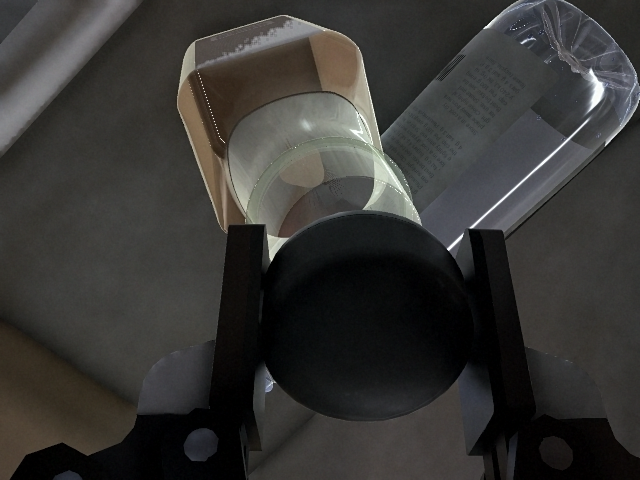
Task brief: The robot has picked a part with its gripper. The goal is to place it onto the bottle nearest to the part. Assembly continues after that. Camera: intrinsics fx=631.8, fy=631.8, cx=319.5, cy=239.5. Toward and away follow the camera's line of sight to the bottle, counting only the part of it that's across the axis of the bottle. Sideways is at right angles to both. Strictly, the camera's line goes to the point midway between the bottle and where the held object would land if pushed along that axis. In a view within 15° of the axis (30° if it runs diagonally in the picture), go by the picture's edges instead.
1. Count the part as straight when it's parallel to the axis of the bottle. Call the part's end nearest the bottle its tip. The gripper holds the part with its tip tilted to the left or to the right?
The tip is tilted to the right.
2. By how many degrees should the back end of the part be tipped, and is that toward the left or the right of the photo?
11.4°, toward the right.
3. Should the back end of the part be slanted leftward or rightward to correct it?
It should be slanted rightward.
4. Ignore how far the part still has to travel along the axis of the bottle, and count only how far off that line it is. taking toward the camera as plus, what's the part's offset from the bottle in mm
-7.9 mm
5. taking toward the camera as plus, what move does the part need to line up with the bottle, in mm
+7.9 mm
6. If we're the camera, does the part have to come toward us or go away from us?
toward us
